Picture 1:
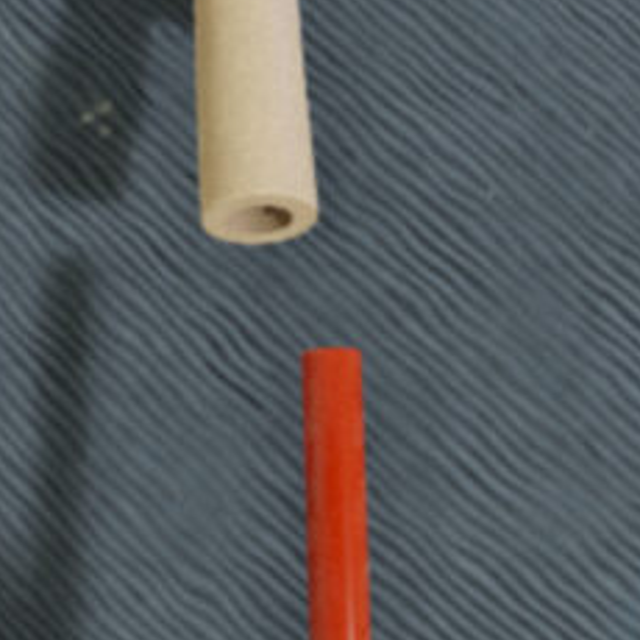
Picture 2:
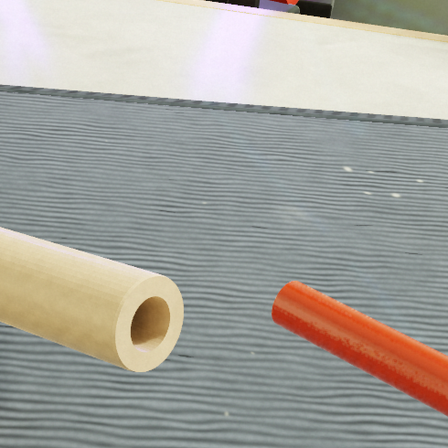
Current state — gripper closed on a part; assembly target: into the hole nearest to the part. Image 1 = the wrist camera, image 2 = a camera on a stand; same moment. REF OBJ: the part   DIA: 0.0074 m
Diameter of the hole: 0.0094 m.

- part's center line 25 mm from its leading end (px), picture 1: (337,553)
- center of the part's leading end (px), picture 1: (330,351)
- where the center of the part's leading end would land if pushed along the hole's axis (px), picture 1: (315,194)
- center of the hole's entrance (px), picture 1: (259,220)
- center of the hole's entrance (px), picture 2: (150,324)
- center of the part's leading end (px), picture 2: (287,302)
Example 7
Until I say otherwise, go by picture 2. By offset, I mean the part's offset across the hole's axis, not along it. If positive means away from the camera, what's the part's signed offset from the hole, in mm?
+3 mm
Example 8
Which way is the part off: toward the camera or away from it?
Away from the camera, 3 mm.
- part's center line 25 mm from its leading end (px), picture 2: (422,373)
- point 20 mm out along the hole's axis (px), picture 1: (269,358)
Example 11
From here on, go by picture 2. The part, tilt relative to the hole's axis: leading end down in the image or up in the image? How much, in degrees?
up, 10 deg
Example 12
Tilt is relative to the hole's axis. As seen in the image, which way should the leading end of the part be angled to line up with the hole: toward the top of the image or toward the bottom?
bottom
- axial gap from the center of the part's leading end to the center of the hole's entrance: 0.022 m
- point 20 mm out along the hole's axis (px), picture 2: (246,356)
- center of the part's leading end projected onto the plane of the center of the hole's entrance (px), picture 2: (181,271)
